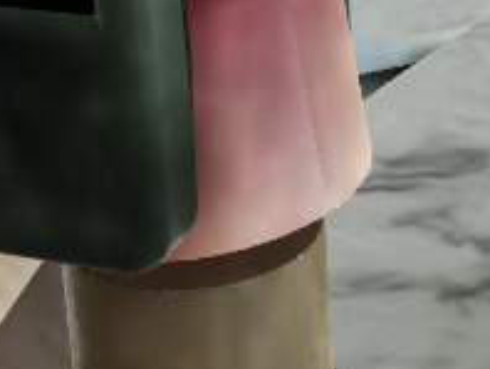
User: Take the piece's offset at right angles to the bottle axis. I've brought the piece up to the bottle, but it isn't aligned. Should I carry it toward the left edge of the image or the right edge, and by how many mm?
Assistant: The left edge, 2.1 mm
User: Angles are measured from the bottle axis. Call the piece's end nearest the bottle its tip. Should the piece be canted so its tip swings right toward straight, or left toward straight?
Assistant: Left
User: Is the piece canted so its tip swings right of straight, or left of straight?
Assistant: Right
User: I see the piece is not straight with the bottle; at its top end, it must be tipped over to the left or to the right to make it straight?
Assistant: It must be tipped to the right.
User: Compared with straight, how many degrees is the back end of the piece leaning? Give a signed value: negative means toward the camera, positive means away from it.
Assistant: +4°
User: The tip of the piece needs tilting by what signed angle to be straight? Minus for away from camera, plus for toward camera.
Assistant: -4°
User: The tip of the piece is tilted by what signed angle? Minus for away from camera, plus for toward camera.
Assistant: +4°
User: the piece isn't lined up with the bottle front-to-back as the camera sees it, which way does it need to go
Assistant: back, away from the camera
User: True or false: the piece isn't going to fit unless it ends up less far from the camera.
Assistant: False
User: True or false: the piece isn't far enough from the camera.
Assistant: True
